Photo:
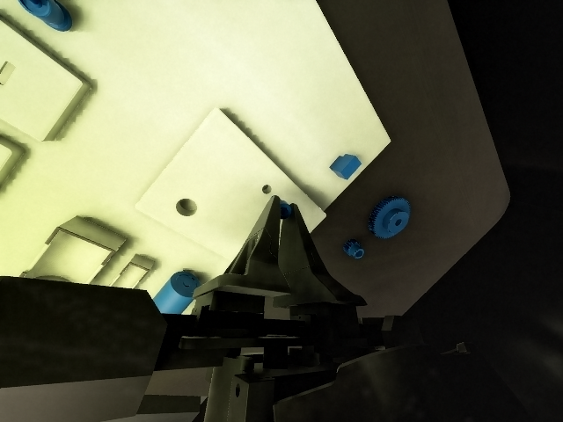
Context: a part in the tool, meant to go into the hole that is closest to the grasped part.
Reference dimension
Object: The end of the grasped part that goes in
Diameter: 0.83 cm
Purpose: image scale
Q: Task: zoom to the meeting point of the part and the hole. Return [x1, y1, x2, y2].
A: [210, 160, 310, 260]
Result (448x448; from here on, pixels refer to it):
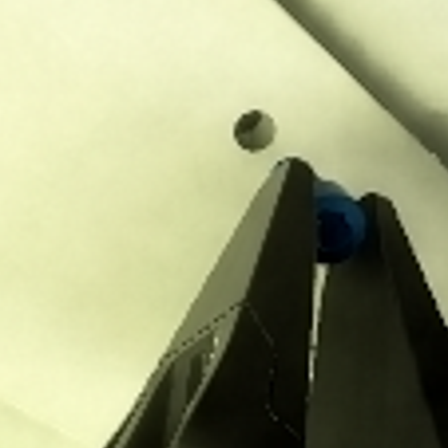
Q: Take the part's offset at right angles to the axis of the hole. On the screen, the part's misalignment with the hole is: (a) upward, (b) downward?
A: (b) downward
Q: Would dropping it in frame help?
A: No
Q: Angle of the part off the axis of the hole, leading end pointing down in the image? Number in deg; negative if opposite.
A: 1
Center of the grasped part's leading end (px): (290, 176)
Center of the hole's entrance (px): (255, 131)
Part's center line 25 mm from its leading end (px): (324, 223)
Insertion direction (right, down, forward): [-0.28, -0.39, 0.88]
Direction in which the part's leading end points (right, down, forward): [-0.26, -0.38, 0.89]
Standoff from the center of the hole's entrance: 20.1 mm
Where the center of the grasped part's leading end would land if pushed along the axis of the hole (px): (267, 145)
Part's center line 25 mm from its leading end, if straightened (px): (327, 225)
